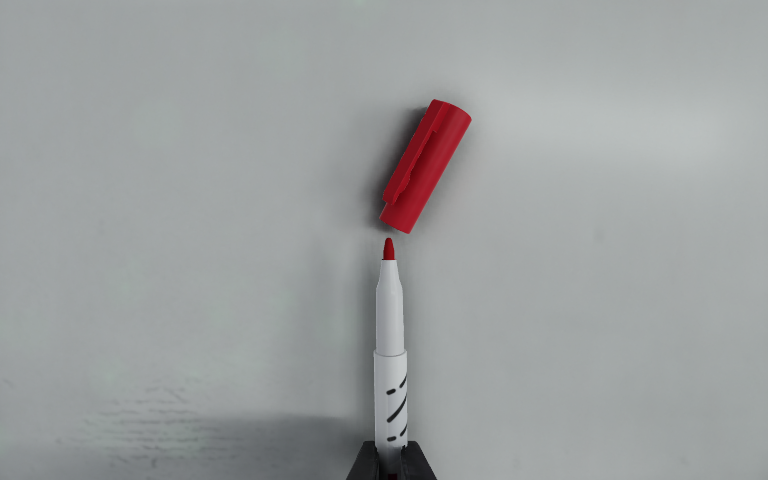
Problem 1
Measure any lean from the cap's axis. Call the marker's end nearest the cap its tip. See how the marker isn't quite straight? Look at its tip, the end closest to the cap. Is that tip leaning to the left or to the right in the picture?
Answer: Left
